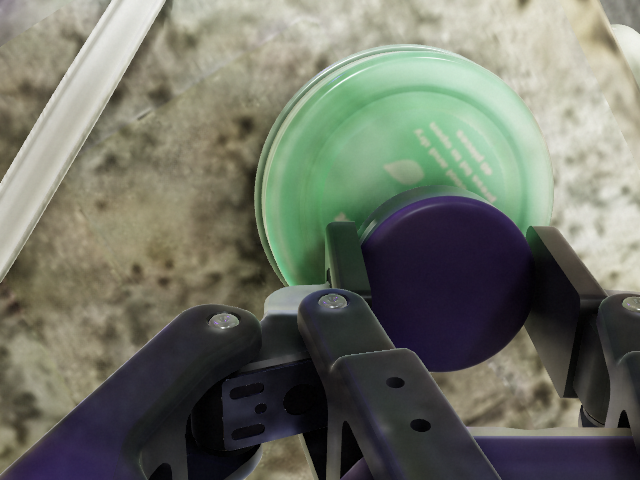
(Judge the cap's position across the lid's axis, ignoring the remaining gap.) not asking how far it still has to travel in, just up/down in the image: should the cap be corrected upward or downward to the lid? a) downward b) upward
b
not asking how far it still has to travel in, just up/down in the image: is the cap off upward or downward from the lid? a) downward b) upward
a
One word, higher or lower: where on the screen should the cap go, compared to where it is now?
higher
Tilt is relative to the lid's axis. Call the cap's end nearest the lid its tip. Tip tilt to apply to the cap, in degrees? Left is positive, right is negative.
+6°
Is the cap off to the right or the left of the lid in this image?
The right
